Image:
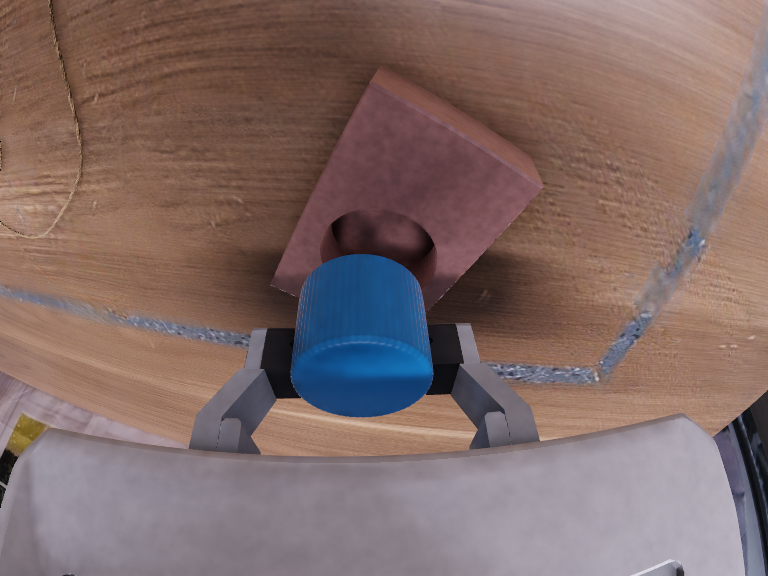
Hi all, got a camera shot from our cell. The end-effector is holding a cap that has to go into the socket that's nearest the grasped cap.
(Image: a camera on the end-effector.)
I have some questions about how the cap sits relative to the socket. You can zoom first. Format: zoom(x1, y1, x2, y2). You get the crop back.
zoom(210, 180, 490, 460)
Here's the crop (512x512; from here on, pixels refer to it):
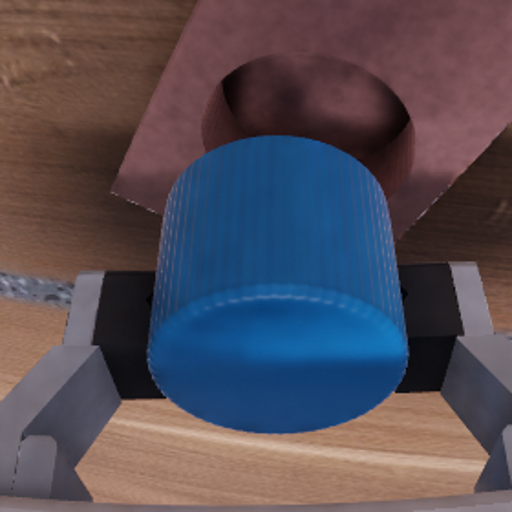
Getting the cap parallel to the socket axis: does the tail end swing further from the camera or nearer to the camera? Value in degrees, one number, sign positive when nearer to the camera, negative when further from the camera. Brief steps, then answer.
If it were straight, the cap would be seen about 47° from end-on
It's seen about 45° from end-on
Its tail end leans 47 - 45 = 2° nearer to the camera, so its leading end points further from the camera
Answer: -2
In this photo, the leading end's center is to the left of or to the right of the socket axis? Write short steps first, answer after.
Leading end at [276, 223], socket at [307, 143]
Gap along the axis ≈ 26.3 mm
Pushed straight in, it lands at [296, 134]
Its miss has a component of 12.7 px to the left
Scale that way ≈ 4.69 px/mm
Offset = 12.7 / 4.69 = 2.7 mm
Answer: left
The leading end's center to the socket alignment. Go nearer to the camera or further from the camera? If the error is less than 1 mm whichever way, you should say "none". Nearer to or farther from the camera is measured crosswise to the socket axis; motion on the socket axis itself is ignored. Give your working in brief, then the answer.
Leading end at [276, 223], socket at [307, 143]
Gap along the axis ≈ 26.3 mm
Pushed straight in, it lands at [296, 134]
Its miss has a component of 6.6 px nearer to the camera
Scale that way ≈ 3.58 px/mm
Offset = 6.6 / 3.58 = 1.8 mm
Answer: further
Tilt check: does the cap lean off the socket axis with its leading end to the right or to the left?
left
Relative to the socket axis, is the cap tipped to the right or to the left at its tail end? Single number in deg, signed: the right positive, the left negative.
9
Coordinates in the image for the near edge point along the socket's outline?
[326, 54]
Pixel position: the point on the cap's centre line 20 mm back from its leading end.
[277, 308]
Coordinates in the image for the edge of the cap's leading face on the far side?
[263, 294]
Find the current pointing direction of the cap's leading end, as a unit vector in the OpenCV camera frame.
[-0.05, -0.68, 0.73]
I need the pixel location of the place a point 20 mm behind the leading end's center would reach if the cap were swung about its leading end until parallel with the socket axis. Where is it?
[258, 309]
